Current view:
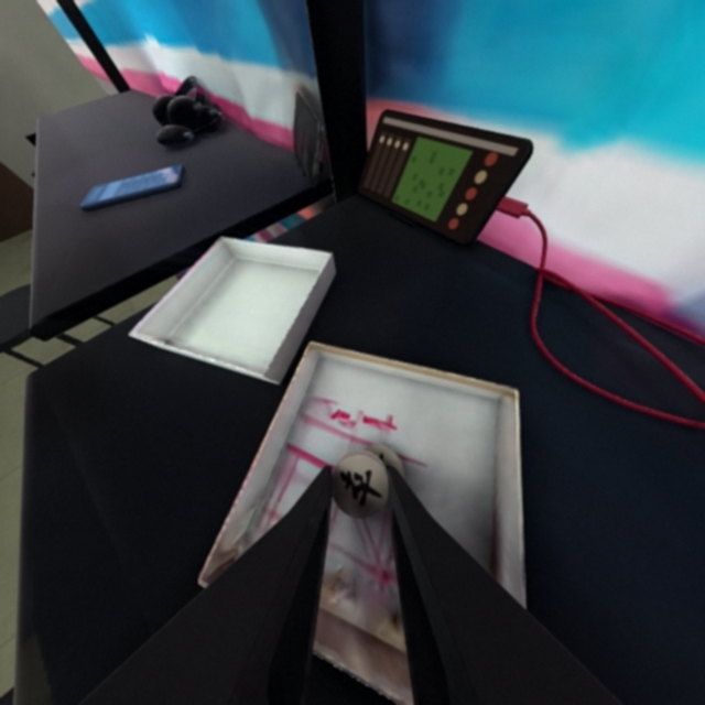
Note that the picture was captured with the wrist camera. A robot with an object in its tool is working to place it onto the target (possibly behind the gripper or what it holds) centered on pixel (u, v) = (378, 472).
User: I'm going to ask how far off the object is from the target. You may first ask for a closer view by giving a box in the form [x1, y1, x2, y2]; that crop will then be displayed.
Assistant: [280, 400, 440, 560]
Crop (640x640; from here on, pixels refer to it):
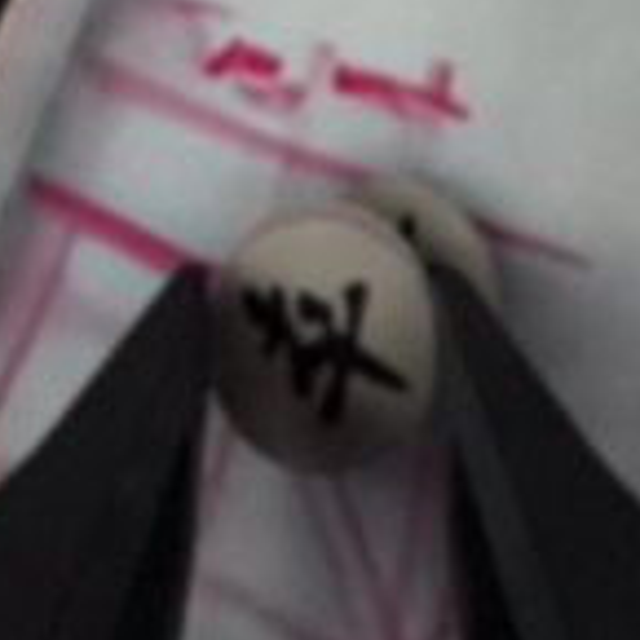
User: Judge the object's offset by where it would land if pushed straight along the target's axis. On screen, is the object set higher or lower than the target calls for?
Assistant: lower
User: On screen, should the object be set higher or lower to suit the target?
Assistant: higher
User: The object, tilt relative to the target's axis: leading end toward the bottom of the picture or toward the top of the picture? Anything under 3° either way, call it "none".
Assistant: Up
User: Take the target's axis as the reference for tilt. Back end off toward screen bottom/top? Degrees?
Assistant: Toward screen bottom, 18°
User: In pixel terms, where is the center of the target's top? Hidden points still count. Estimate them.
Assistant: [393, 290]
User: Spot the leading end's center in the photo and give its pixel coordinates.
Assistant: [322, 311]
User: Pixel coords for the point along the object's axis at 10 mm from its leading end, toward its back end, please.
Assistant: [321, 345]
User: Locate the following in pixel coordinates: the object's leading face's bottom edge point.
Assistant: [324, 431]
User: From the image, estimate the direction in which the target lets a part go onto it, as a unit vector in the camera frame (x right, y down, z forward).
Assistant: [0.11, 0.49, 0.87]
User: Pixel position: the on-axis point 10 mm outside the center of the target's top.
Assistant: [393, 290]
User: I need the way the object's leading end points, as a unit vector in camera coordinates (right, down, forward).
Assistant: [0.04, 0.19, 0.98]
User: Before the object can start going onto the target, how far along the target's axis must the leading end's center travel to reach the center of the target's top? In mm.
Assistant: Hard to tell from nearly end-on: probably 2 to 16 mm. A side view would settle it.
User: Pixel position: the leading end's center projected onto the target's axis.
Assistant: [393, 290]
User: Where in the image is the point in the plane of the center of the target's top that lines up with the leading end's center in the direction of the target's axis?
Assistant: [325, 310]
